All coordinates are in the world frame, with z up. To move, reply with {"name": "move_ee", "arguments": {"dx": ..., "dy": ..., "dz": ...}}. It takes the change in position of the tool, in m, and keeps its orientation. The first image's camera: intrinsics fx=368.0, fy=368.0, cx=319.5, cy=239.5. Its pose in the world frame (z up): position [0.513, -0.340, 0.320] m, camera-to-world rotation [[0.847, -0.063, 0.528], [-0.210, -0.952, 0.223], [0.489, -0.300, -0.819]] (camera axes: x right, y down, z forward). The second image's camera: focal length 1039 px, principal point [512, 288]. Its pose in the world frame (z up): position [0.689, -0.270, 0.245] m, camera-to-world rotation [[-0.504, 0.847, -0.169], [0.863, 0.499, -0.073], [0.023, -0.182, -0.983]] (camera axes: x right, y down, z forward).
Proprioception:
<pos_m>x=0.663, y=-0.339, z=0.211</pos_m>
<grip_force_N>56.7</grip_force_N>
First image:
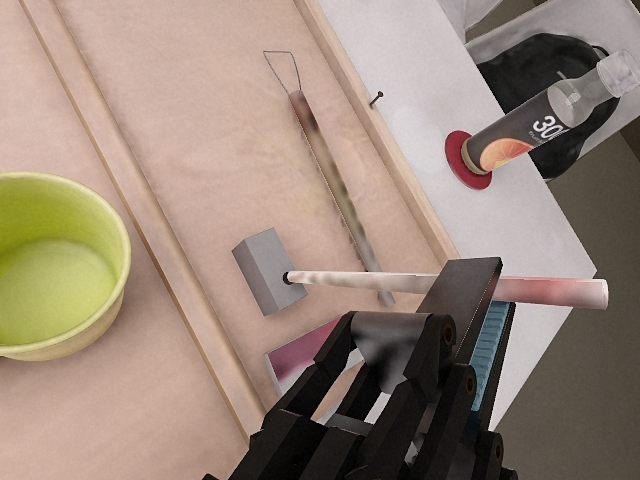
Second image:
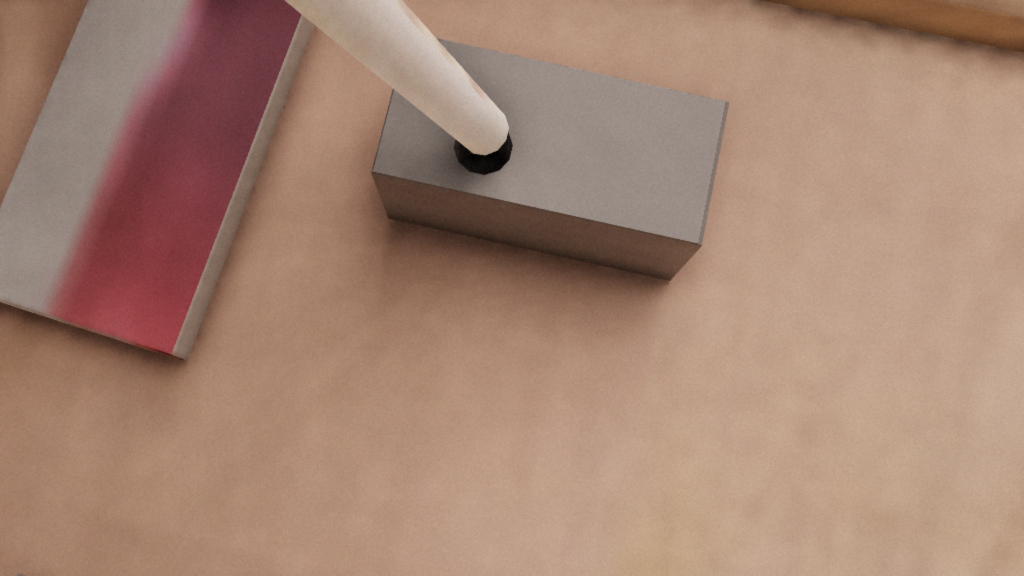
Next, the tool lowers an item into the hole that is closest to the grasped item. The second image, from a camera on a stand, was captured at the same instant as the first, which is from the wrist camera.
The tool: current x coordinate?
0.663 m
